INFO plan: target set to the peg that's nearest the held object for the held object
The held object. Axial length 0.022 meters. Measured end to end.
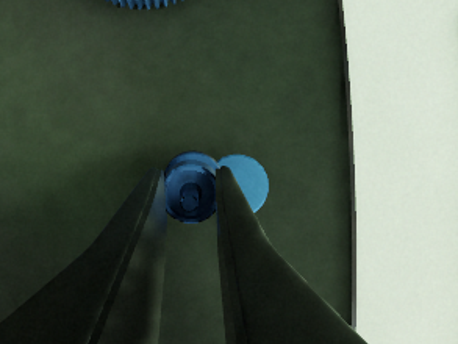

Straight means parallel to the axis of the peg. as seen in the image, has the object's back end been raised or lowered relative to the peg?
it's been lowered.
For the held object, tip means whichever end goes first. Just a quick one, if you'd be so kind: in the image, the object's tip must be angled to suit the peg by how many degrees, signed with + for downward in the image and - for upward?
+15°
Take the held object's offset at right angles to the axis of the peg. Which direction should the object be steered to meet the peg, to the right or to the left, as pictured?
It should be steered to the right.
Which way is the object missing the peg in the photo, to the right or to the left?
It's missing it to the left.
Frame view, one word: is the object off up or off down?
up
